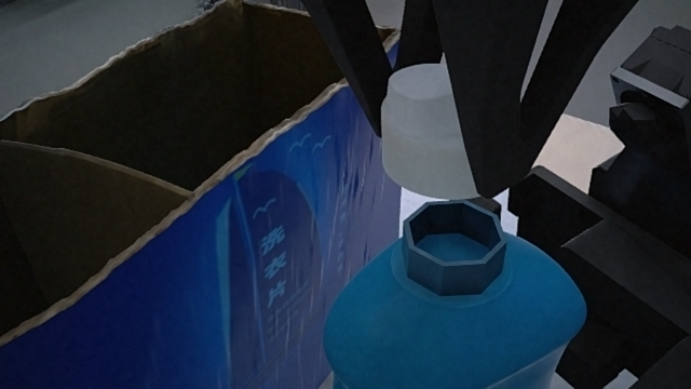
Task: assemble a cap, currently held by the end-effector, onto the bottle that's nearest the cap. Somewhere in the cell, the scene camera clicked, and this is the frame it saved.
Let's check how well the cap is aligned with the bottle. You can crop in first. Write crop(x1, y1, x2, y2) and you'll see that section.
crop(270, 100, 520, 350)
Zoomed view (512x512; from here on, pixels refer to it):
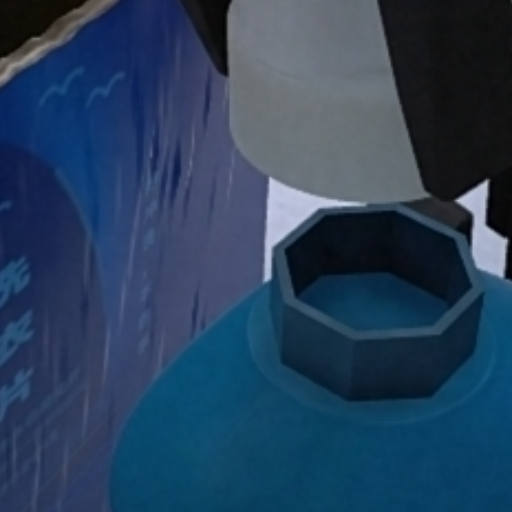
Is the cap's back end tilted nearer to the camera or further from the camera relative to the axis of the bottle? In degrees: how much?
0.5° further
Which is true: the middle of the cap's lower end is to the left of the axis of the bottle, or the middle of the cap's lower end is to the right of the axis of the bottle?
Left
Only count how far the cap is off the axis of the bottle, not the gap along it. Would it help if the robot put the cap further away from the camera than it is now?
No
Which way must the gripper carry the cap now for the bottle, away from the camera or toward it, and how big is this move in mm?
Toward the camera, 3.1 mm.
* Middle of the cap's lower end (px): (363, 120)
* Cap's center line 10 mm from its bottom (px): (369, 48)
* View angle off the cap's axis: 55.2°
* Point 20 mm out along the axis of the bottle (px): (391, 137)
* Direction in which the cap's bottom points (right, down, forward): [0.02, 0.79, 0.61]
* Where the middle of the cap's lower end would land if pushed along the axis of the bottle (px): (351, 249)
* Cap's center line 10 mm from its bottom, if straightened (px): (370, 48)
